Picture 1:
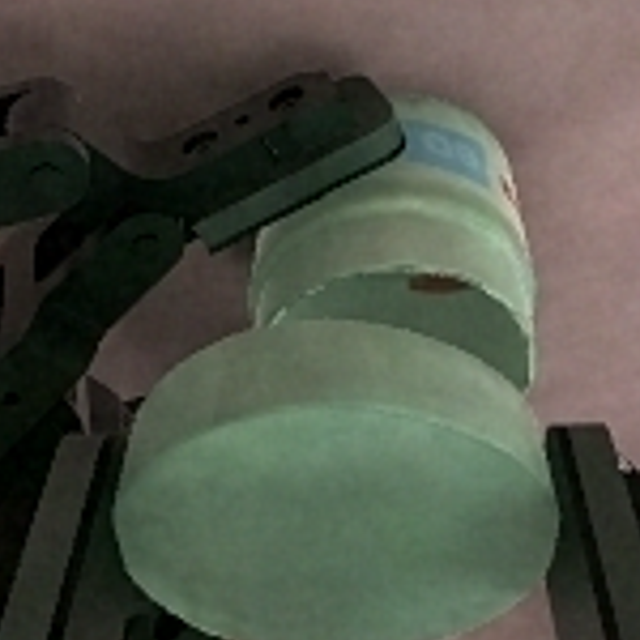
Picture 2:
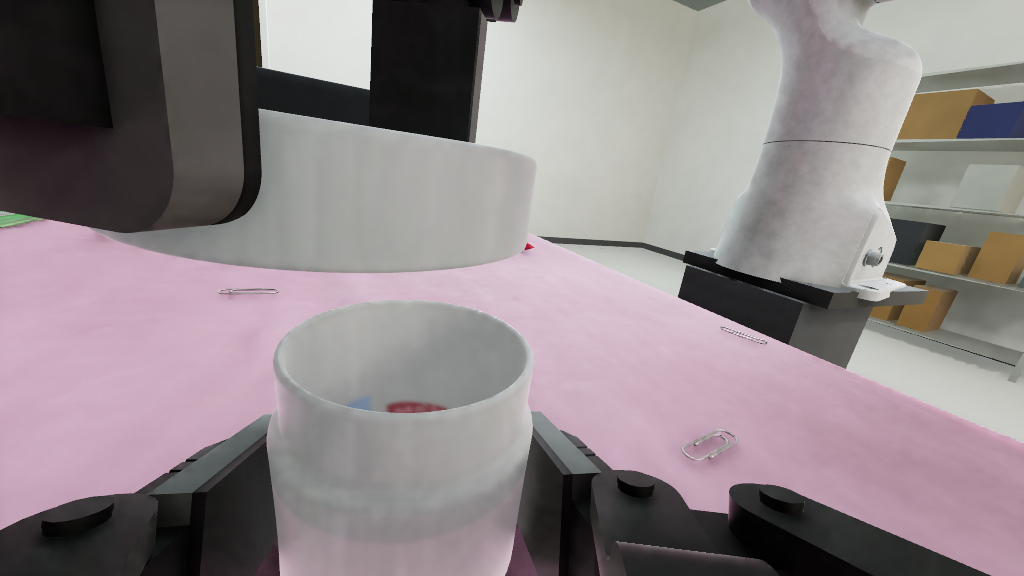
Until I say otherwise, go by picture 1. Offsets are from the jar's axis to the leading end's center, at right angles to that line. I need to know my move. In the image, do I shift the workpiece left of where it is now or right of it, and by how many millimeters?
Right of it, 8.0 mm

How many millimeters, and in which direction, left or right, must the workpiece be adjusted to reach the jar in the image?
8.0 mm, right

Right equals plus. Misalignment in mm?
-8.0 mm

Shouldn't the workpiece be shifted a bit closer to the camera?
No
